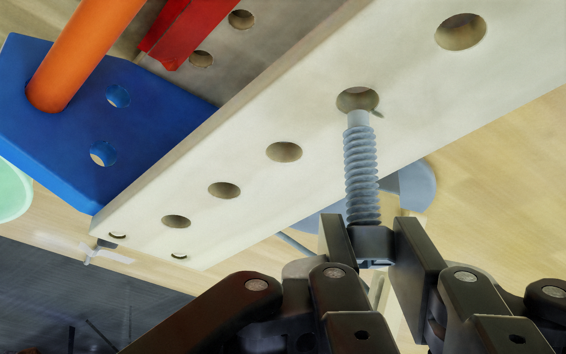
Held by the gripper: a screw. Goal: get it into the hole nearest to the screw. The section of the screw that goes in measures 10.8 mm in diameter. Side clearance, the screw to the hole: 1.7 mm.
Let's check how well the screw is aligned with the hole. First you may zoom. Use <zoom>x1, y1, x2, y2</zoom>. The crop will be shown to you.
<zoom>300, 40, 470, 210</zoom>
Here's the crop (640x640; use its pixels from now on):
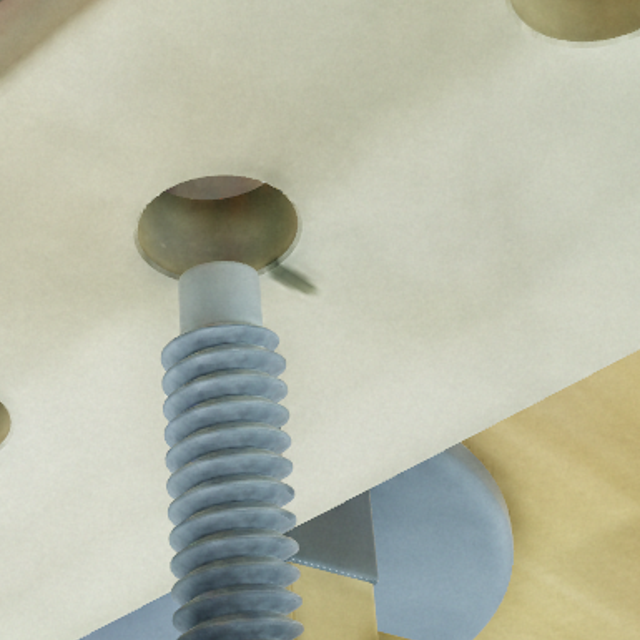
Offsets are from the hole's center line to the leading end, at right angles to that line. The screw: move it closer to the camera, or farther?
Closer
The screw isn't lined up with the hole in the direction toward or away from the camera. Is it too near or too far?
Too far
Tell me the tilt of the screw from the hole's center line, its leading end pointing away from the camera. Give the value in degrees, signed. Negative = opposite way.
-14
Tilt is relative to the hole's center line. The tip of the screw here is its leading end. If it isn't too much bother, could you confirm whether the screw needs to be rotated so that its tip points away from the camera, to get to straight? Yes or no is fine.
Yes
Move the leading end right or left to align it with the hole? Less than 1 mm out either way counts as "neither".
neither
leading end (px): (218, 276)
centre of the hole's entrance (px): (217, 231)
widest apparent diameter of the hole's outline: 161 px
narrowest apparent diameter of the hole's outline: 104 px
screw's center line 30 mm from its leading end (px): (236, 595)
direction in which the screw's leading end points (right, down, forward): [-0.01, -0.95, 0.32]
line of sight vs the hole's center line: 49 degrees
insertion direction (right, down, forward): [0.03, -0.84, 0.54]
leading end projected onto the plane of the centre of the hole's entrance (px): (216, 244)
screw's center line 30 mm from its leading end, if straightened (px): (234, 559)
